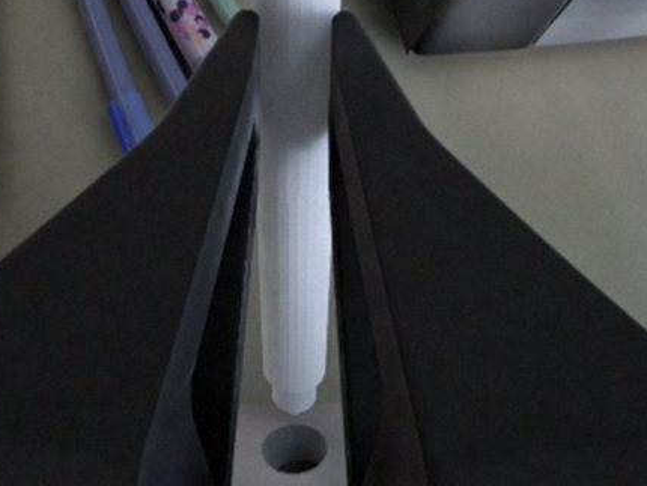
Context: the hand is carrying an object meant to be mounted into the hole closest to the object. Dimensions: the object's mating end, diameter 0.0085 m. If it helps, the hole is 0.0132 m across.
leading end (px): [294, 412]
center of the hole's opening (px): [294, 448]
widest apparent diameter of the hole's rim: 67 px
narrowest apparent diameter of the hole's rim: 49 px
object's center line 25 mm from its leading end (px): [294, 349]
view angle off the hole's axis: 34°
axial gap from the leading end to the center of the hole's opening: 1.4 mm
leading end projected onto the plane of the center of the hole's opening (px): [294, 416]
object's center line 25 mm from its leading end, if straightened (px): [282, 340]
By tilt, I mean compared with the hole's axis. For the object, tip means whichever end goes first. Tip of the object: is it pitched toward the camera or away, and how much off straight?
Away, 6°
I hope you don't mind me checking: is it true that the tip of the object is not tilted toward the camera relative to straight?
Yes
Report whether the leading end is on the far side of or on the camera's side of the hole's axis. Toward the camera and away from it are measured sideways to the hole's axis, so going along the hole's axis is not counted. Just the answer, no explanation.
far side
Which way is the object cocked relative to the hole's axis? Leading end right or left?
left
